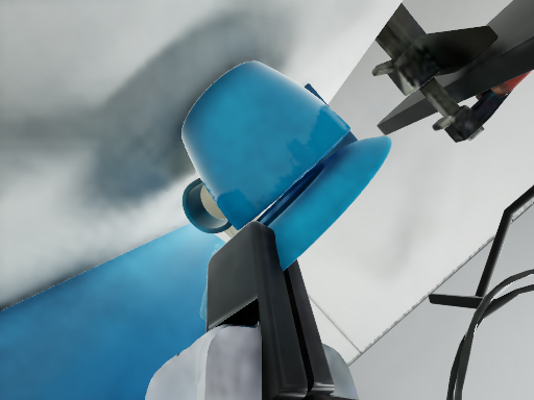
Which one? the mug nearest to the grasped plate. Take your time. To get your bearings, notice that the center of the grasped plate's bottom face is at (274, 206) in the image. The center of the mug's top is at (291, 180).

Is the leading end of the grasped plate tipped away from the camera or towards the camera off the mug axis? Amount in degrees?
Away, 1 degree
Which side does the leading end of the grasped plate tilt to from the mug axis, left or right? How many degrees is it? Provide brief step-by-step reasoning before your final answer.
Leading end at (274, 206)
10 mm back along its center line: (290, 223)
If it were straight, that would be at (290, 223)
The difference has a component of 0.7 px right
At about 2.34 px/mm, that's 0.7 / 2.34 = 0.3 mm
Its rear end leans asin(0.3 / 10) = 2° that way, so its leading end points left
=> Left, 2 degrees
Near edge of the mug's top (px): (299, 179)
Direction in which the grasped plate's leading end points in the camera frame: [-0.69, -0.72, -0.02]
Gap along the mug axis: 3.3 mm
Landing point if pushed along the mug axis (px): (269, 200)
